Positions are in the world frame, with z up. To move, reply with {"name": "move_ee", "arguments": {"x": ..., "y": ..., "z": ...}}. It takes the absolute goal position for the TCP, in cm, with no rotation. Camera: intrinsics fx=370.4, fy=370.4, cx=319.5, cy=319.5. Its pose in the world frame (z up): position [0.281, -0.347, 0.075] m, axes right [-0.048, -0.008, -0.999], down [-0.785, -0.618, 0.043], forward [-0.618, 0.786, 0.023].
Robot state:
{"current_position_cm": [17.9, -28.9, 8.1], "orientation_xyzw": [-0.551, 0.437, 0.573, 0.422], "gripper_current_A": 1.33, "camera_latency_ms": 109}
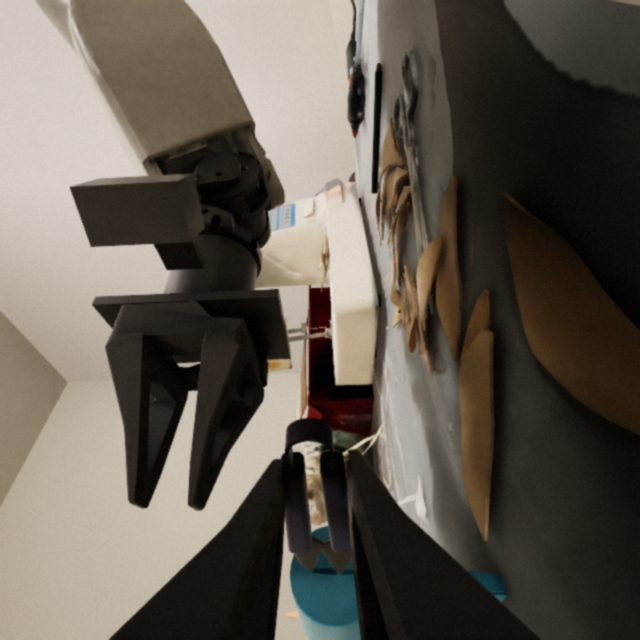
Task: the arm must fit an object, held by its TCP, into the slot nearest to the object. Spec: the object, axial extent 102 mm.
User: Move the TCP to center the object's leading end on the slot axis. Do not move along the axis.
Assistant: {"name": "move_ee", "arguments": {"x": 17.9, "y": -28.4, "z": 7.8}}
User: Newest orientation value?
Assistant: [-0.551, 0.437, 0.573, 0.422]
